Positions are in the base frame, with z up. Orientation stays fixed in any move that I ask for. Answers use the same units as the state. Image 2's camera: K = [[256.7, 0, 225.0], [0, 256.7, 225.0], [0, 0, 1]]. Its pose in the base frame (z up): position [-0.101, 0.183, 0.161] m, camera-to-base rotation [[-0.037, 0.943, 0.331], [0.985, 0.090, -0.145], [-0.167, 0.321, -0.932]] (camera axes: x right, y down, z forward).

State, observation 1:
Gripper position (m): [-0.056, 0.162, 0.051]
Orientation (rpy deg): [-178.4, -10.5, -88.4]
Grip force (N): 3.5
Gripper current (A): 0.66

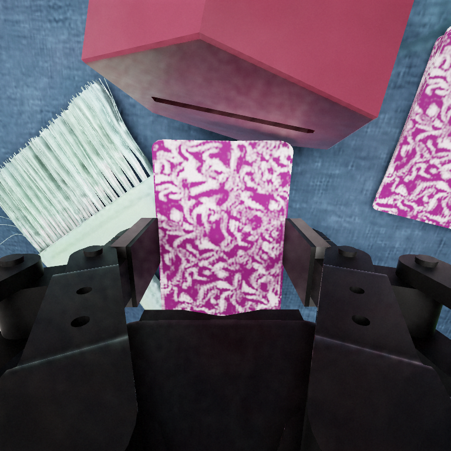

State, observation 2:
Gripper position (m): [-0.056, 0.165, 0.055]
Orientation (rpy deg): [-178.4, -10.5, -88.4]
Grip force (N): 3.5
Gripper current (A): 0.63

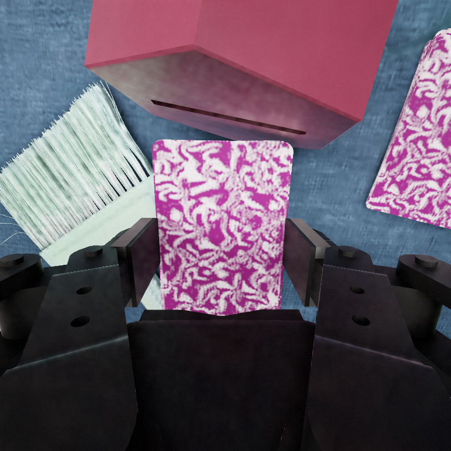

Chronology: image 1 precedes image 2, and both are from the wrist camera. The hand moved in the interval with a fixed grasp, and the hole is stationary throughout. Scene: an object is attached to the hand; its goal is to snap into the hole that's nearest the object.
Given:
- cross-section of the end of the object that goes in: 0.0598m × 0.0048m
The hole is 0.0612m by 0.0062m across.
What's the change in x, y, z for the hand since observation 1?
[0.000, 0.003, 0.004]
